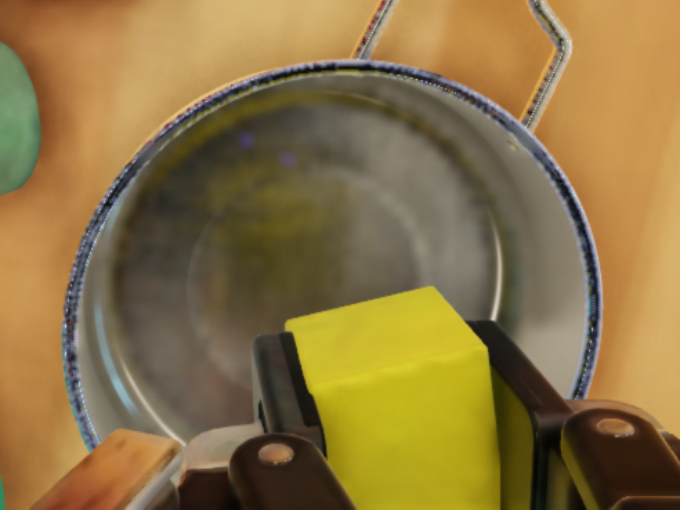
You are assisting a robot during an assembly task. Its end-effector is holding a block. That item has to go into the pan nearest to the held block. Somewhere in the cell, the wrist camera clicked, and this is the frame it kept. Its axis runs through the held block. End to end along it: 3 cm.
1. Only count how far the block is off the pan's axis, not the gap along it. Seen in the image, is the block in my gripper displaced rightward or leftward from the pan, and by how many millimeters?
Rightward, 4 mm
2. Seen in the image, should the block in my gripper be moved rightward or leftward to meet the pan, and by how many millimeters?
Leftward, 4 mm
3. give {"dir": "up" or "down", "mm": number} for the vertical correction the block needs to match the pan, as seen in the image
{"dir": "up", "mm": 6}
